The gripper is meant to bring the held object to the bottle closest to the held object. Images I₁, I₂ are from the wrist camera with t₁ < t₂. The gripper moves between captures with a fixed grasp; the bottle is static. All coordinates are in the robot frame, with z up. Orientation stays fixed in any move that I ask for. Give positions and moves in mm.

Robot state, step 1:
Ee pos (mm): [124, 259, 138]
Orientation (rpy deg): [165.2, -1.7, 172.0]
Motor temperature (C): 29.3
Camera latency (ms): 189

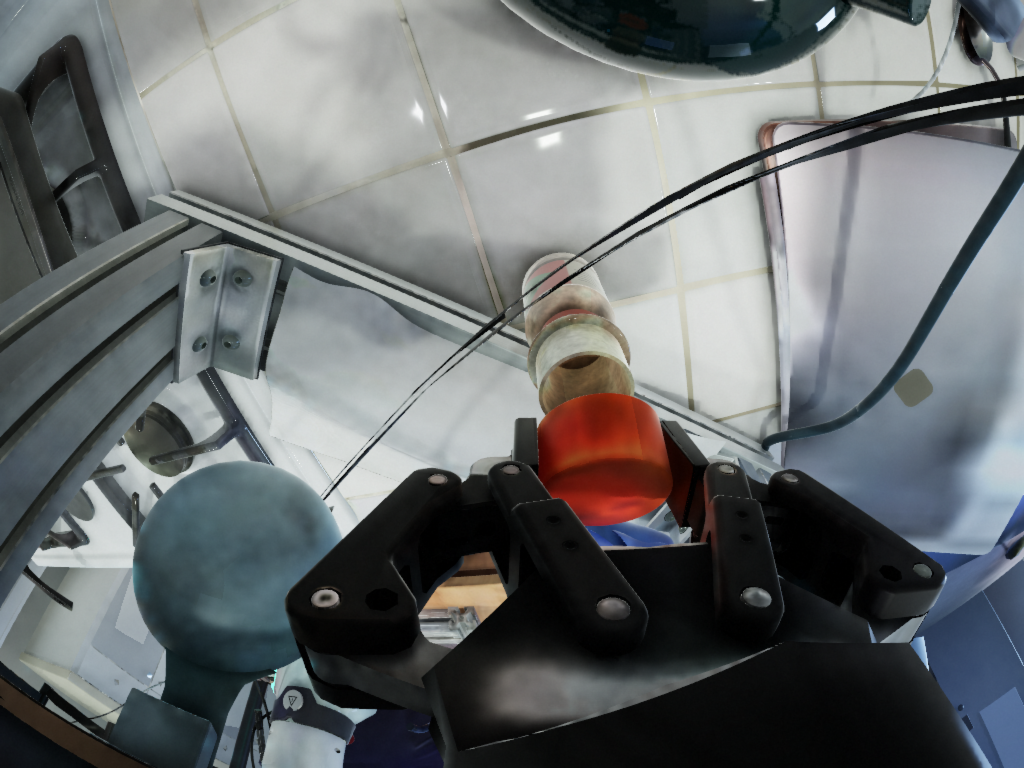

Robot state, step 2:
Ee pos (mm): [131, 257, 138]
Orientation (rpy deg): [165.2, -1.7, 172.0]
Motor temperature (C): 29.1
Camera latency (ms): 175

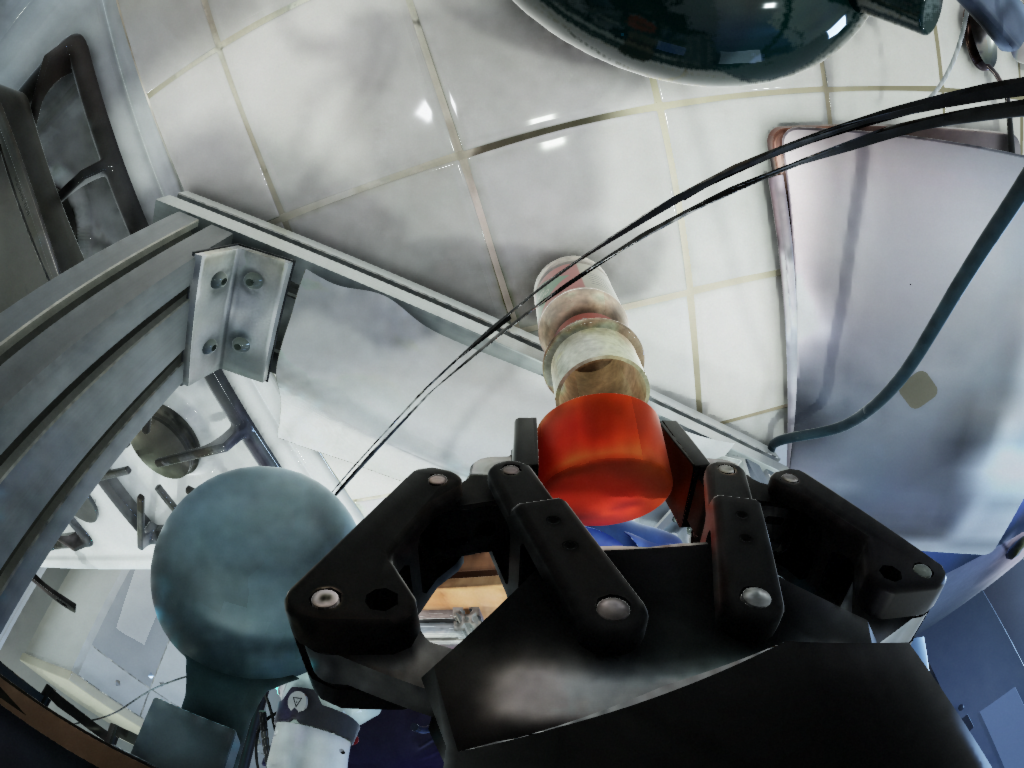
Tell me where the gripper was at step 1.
[124, 259, 138]

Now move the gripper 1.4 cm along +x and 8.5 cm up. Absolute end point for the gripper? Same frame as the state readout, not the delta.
[145, 257, 223]
